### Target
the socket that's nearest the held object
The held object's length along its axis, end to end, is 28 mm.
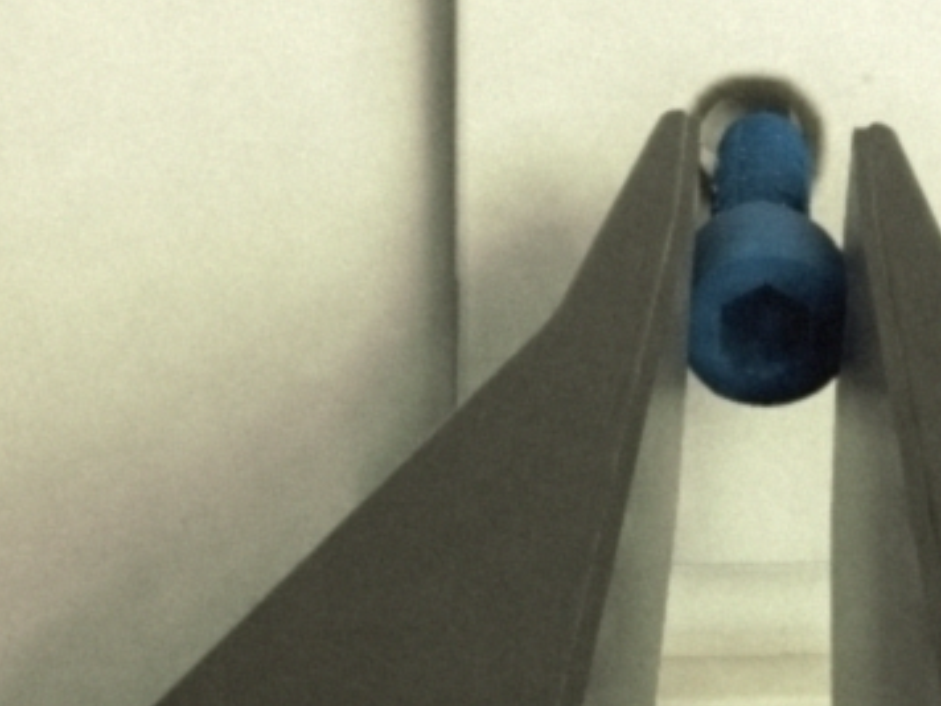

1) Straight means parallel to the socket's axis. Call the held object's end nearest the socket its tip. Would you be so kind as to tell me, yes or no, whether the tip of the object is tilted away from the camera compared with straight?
No
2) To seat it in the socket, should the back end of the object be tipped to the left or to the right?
right
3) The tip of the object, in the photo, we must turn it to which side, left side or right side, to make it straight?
left
